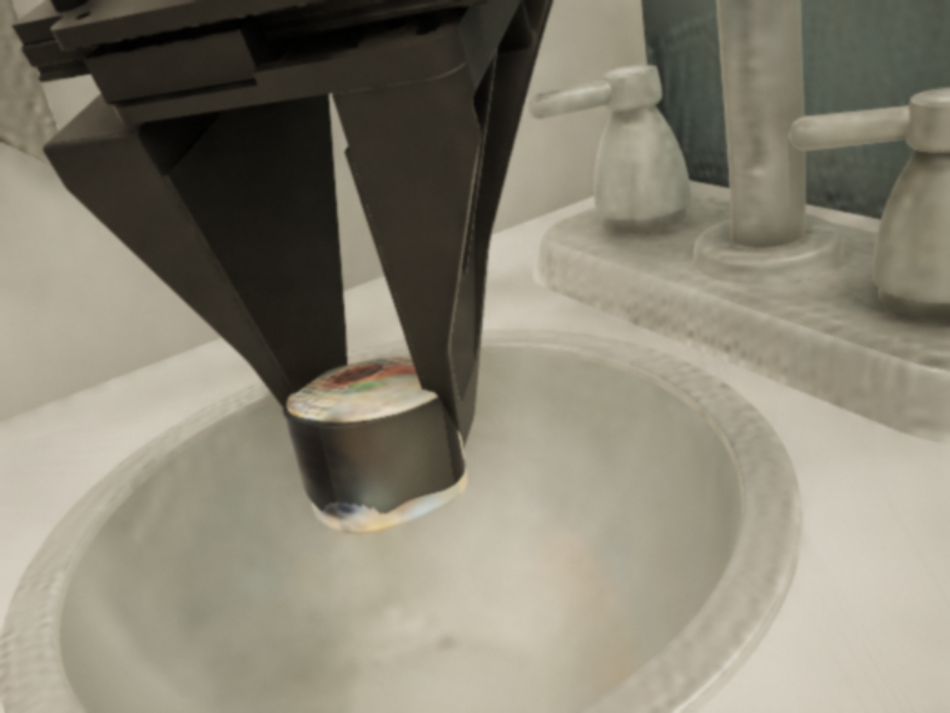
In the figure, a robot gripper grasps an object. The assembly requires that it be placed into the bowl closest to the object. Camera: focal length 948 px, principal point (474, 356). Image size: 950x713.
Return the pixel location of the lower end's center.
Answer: (388, 496)
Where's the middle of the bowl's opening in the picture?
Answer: (396, 495)
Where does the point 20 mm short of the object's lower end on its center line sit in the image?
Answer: (370, 404)
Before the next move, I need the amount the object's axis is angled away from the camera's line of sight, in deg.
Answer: 65 deg
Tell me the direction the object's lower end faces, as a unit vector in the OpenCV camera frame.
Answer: [0.14, 0.94, 0.30]
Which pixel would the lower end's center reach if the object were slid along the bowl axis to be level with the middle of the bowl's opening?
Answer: (393, 515)
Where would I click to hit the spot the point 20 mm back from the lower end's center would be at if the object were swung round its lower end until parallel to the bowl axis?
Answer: (366, 411)
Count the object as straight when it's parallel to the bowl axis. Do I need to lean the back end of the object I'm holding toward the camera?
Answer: Yes.
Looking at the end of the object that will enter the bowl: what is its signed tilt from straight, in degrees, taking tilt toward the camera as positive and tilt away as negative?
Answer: 8°
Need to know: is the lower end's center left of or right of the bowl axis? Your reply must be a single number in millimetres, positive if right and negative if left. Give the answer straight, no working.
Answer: -2
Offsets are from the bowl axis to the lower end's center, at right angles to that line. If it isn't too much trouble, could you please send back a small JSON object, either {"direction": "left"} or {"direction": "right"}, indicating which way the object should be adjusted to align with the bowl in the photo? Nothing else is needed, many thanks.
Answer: {"direction": "right"}
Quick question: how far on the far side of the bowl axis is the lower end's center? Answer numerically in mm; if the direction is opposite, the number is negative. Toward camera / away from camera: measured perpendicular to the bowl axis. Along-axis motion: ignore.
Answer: -7
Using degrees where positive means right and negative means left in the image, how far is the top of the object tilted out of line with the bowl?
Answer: 3°
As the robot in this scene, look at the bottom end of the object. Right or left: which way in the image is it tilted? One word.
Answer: left
